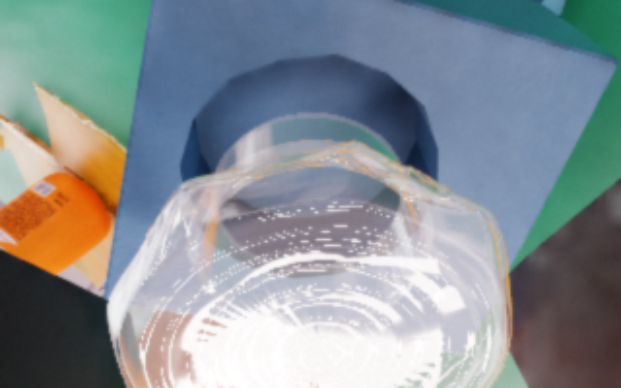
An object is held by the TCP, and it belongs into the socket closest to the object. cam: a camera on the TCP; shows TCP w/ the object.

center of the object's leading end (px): (310, 198)
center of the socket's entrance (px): (312, 177)
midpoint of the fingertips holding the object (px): (314, 322)
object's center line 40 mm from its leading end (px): (320, 350)
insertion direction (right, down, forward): [-0.10, -0.47, 0.88]
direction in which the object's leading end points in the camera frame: [-0.10, -0.51, 0.85]
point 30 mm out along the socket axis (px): (320, 264)
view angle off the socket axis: 32°
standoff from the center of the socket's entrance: 8 mm
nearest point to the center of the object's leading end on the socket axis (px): (314, 197)
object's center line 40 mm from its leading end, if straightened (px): (320, 341)
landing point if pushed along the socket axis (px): (308, 177)
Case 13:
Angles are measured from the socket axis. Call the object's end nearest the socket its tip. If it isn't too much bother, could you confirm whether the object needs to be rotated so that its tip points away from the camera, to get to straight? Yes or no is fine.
Yes
